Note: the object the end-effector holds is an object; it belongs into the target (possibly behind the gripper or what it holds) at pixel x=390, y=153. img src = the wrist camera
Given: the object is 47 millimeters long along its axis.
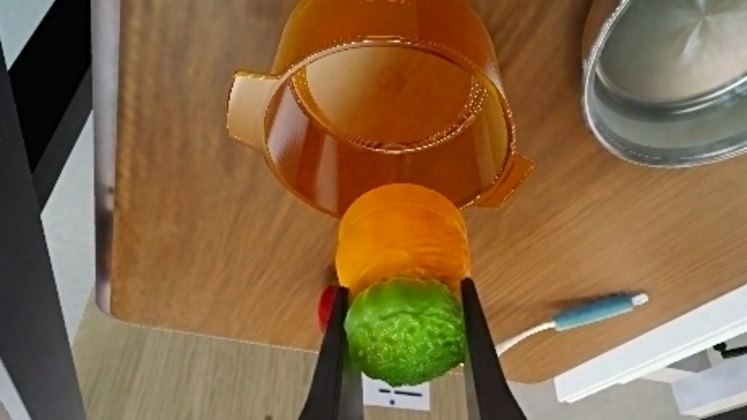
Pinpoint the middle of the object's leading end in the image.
[404, 237]
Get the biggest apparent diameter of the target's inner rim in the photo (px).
242 px
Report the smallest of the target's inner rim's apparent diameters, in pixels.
175 px
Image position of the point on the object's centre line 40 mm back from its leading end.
[403, 335]
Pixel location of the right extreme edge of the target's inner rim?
[505, 156]
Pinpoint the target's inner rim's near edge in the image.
[388, 46]
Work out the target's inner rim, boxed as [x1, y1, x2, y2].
[265, 48, 507, 223]
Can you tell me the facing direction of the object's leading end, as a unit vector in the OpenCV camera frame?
[-0.08, -0.62, 0.78]
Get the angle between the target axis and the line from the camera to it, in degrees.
45°
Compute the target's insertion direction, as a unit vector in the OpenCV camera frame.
[-0.07, -0.84, 0.54]
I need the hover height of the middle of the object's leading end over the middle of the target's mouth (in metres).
0.034 m
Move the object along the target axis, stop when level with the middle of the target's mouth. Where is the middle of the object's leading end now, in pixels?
[403, 153]
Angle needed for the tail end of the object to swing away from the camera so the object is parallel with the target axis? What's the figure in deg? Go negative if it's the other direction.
19
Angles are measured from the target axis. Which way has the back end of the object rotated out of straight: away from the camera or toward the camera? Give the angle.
Toward the camera, 19°
